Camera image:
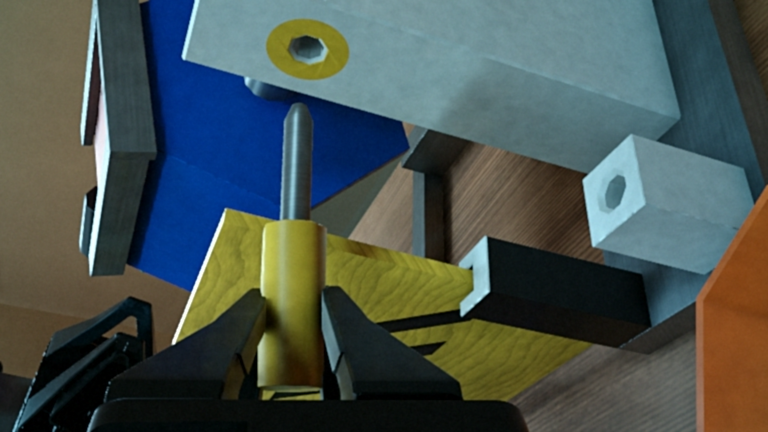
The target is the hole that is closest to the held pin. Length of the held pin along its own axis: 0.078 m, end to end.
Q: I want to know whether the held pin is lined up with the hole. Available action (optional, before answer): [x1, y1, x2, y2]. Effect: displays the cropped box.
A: [140, 0, 390, 250]
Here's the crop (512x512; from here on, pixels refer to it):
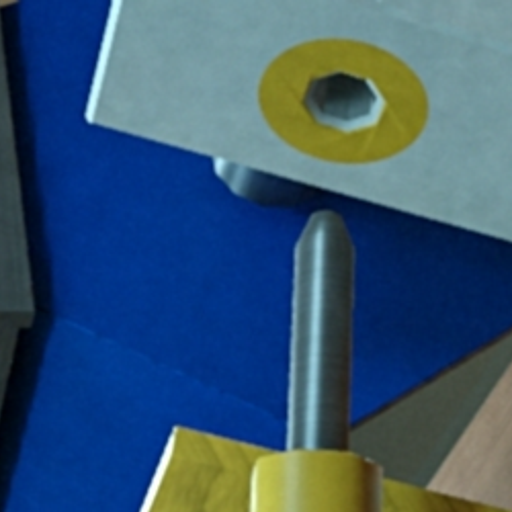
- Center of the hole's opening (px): [343, 104]
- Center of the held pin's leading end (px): [326, 216]
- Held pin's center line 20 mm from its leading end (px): [321, 351]
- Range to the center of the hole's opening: 24.4 cm
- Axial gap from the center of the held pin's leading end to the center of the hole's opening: 2.99 cm
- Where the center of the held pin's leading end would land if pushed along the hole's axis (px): [344, 65]
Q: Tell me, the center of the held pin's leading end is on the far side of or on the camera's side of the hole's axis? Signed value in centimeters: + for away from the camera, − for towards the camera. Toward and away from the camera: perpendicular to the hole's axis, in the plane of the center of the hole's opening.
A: -0.78
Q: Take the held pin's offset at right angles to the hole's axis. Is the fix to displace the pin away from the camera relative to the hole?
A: Yes
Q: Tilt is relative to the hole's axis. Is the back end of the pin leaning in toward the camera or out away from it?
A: away
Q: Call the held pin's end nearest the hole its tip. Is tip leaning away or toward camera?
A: toward
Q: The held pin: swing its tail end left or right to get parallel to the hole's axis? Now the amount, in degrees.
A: 4° left
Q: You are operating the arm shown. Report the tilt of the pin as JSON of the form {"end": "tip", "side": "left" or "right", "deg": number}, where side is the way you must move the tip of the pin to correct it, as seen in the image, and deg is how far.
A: {"end": "tip", "side": "right", "deg": 4}
